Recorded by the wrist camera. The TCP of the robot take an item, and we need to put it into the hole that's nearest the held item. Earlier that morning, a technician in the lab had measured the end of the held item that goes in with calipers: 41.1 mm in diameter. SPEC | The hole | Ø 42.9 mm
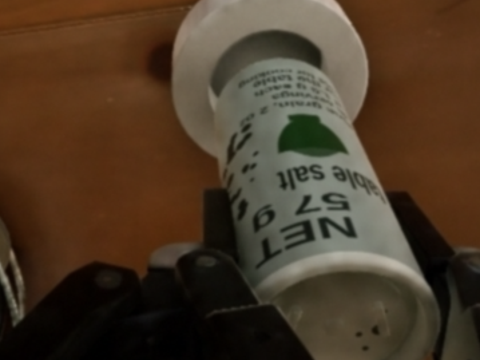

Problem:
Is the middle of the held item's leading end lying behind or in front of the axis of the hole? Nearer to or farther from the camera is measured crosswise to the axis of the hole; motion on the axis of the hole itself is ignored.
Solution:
Behind
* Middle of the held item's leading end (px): [276, 114]
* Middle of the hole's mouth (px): [270, 88]
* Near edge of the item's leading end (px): [261, 59]
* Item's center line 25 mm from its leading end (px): [286, 154]
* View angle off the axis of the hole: 27 degrees
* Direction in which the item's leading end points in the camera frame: [-0.03, -0.53, 0.85]
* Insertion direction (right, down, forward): [-0.03, -0.54, 0.84]
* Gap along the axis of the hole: 15.8 mm
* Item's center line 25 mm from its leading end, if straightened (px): [287, 154]
